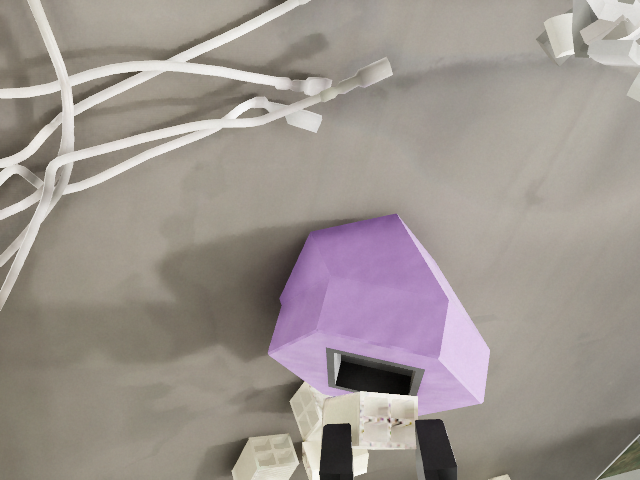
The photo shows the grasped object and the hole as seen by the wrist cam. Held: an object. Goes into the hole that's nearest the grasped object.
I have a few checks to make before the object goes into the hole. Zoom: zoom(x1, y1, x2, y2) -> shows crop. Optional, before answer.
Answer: zoom(300, 310, 470, 480)
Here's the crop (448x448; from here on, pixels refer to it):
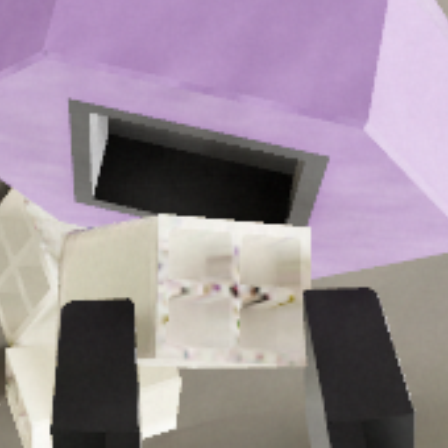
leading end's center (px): (180, 229)
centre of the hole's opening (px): (191, 181)
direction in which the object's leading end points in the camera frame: [0.04, -0.95, 0.32]
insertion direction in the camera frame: [0.24, -0.85, 0.48]
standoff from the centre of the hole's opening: 5.6 mm
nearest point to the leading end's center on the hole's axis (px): (180, 231)
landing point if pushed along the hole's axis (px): (191, 179)
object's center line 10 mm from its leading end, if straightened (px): (160, 322)
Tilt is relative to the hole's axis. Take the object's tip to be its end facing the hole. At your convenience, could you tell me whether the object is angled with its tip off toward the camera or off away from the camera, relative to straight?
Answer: Toward
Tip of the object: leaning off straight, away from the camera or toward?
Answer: Toward
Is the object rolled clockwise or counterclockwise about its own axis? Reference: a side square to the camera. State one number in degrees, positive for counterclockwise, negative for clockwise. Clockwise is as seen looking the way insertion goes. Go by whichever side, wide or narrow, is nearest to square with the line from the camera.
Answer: -28
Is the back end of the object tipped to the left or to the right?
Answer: right
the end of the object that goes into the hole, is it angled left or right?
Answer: left
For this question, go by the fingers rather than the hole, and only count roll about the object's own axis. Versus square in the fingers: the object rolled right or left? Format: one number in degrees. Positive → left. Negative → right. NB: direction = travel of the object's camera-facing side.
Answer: -26
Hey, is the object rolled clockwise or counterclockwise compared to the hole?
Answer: clockwise
